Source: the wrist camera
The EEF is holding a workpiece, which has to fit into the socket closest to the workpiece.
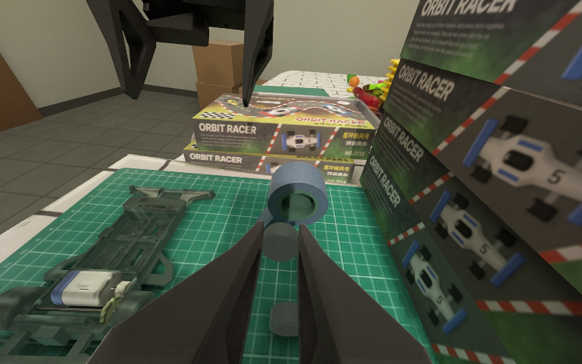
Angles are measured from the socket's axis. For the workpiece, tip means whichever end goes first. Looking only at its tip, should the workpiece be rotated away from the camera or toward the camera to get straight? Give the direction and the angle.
Toward the camera, 11°

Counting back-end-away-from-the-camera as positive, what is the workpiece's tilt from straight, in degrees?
-11 degrees
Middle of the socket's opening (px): (297, 206)
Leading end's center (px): (281, 235)
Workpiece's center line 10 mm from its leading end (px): (280, 247)
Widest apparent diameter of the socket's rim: 35 px
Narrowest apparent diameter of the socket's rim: 25 px
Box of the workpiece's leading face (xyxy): [263, 221, 298, 248]
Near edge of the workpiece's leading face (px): (281, 221)
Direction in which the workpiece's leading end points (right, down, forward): [0.01, -0.44, 0.90]
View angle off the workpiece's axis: 41°
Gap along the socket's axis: 24 mm
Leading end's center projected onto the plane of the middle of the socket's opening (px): (282, 208)
